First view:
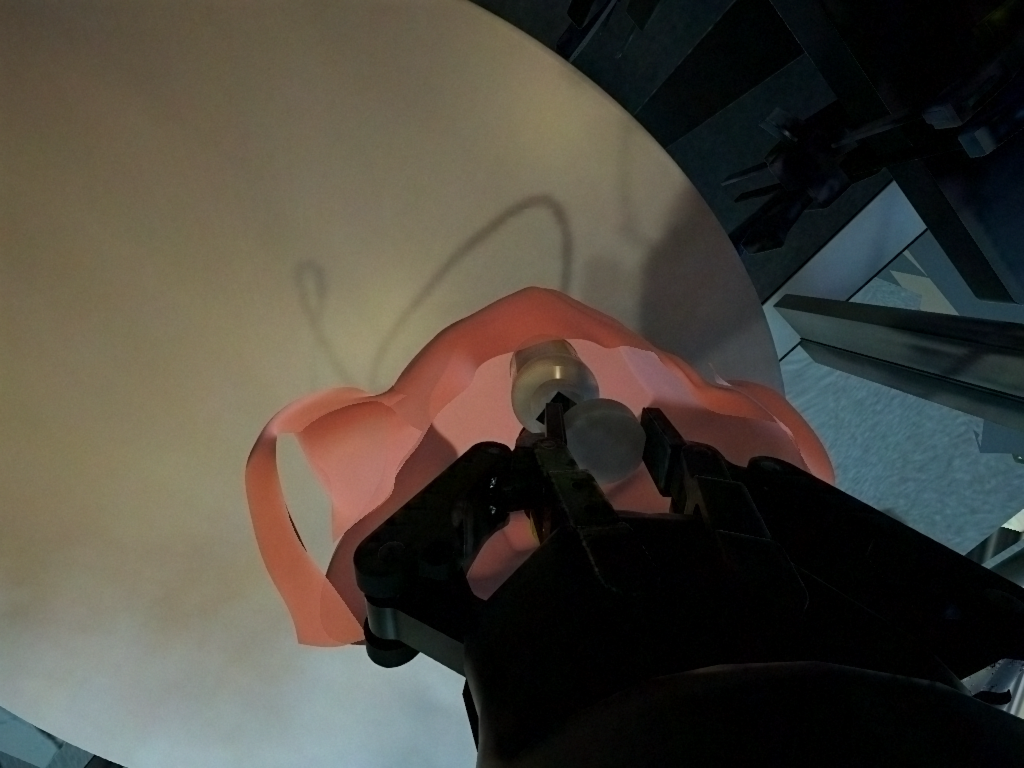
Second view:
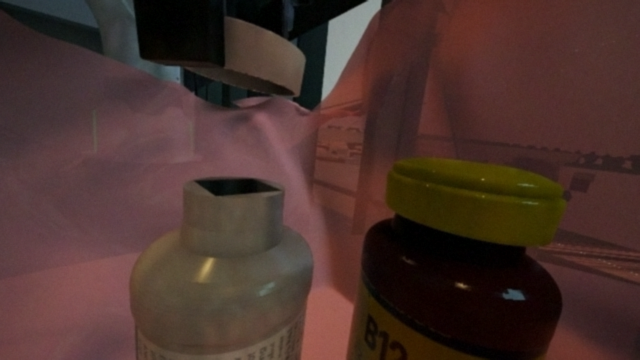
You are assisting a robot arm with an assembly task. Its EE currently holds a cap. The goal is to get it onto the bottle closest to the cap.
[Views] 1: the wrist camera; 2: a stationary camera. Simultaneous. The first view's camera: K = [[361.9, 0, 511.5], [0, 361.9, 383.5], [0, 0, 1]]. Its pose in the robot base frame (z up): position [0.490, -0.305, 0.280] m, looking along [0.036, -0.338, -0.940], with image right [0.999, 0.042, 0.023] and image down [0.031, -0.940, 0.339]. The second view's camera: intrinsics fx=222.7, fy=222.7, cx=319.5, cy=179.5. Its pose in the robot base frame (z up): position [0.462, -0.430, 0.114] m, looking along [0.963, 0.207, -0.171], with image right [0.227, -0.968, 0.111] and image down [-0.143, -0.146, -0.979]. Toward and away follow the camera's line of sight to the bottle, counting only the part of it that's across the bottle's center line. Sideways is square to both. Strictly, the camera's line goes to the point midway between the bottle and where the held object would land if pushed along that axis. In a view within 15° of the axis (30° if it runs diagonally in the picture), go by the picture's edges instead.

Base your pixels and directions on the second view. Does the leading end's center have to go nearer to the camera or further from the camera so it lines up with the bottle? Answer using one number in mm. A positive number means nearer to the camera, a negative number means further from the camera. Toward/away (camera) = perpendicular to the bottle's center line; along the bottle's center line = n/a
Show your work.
The second view: leading end at (244, 82), bottle at (237, 185)
The first view: leading end at (596, 435), bottle at (561, 415)
Let g be the gap along the axis, d the offset away from the second view's camera, and s the offset to the right in the second view
s ≈ 0.5 mm
In the second view it looks 36.2 mm out along the axis: 0.98 g + 0.22 d = 36.2
In the first view it looks 12.1 mm across the axis (right is positive): 0.99 d + 0.16 s = 12.1
Solving: g = 34.2 mm, d = 12.1 mm
So: 12.1
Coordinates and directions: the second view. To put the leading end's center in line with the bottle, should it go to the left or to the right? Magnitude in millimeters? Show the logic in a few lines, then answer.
Leading end at (244, 82), bottle at (237, 185)
Gap along the axis ≈ 34.4 mm
Pushed straight on, it lands at (239, 178)
Its miss has a component of 1.6 px to the right
Scale that way ≈ 3.02 px/mm
Offset = 1.6 / 3.02 = 0.5 mm
So: 0.5 mm left
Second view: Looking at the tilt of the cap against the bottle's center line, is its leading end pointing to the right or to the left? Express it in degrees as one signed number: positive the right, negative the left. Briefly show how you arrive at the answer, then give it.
Leading end at (244, 82)
10 mm back along its center line: (248, 51)
If it were straight, that would be at (246, 51)
The difference has a component of 2.4 px to the right
At about 3.14 px/mm, that's 2.4 / 3.14 = 0.8 mm
Its back end leans asin(0.8 / 10) = 5° that way, so its leading end points to the left
So: -5
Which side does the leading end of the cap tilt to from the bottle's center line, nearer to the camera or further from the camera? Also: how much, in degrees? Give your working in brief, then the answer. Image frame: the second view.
Leading end at (244, 82)
10 mm back along its center line: (248, 51)
If it were straight, that would be at (246, 51)
The difference has a component of 0.7 px nearer to the camera
At about 0.98 px/mm, that's 0.7 / 0.98 = 0.7 mm
Its back end leans asin(0.7 / 10) = 4° that way, so its leading end points further from the camera
So: 4° further
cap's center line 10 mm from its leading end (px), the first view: (601, 447)
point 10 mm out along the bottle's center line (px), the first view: (564, 423)
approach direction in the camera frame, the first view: [-0.02, -0.34, 0.94]
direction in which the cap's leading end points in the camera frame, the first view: [0.00, -0.43, 0.90]
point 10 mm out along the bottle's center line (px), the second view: (239, 154)
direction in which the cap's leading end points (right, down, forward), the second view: [-0.20, 0.96, 0.21]
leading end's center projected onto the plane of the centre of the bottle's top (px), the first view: (581, 406)
